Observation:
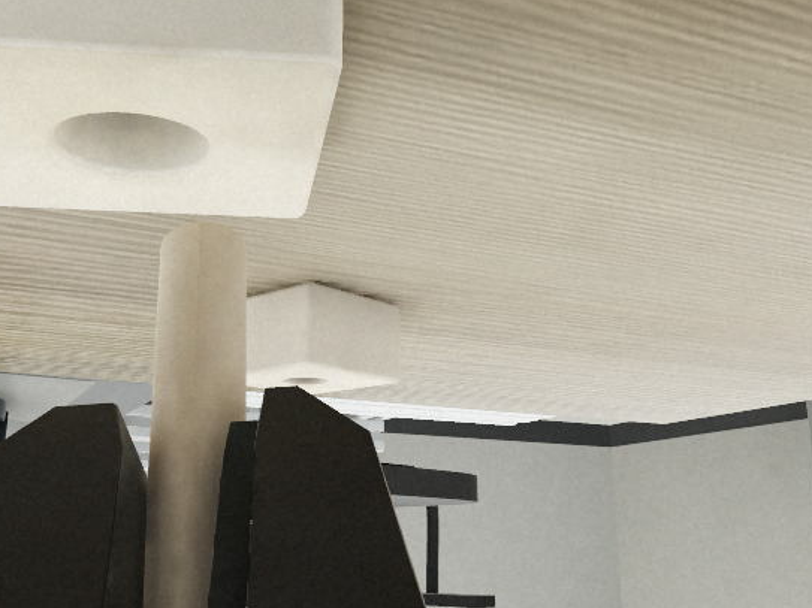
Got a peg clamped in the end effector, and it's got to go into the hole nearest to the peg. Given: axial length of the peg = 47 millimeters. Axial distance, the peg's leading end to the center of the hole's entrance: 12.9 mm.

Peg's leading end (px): [204, 242]
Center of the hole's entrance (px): [132, 147]
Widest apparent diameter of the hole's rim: 158 px
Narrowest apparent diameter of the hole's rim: 60 px
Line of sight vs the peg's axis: 56°
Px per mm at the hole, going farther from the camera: 3.4
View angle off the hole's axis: 67°
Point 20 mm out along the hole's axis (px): [120, 318]
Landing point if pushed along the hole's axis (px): [209, 130]
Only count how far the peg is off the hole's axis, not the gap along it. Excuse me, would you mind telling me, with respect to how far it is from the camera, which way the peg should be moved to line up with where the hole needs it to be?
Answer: Farther from the camera
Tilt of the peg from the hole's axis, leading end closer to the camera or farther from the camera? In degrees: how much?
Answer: Farther, 17°
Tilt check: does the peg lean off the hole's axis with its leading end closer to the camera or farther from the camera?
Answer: Farther
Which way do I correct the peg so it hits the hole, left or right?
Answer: left
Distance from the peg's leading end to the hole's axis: 10.6 mm
